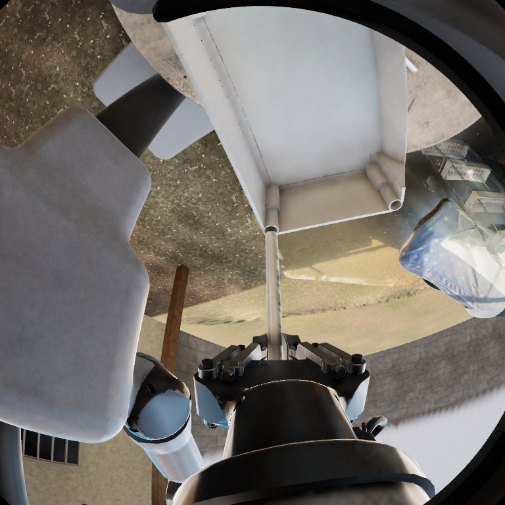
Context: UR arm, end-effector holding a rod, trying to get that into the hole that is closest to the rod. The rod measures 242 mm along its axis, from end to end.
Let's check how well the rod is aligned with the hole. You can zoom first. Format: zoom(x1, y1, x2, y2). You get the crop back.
zoom(200, 180, 300, 280)
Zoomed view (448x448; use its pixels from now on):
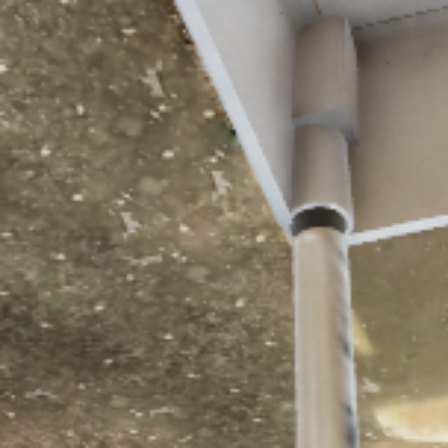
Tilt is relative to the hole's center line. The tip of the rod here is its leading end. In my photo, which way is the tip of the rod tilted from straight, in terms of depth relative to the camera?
Toward the camera
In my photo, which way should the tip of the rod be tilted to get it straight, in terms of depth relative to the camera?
Away from the camera
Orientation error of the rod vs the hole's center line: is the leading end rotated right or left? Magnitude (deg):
1° right
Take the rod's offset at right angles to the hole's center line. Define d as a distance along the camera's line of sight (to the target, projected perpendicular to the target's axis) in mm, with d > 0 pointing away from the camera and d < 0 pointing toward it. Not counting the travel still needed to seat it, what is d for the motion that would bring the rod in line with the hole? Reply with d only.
-3.8
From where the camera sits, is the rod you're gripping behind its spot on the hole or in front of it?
Behind
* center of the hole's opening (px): (318, 226)
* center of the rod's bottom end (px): (319, 243)
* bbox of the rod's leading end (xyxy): [292, 226, 347, 259]
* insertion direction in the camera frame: [0.01, -0.80, 0.60]
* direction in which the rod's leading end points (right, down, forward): [0.01, -0.83, 0.55]
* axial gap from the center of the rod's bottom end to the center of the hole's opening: 2.6 mm
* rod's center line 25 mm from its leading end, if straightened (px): (324, 318)
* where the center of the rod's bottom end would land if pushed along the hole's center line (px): (319, 236)
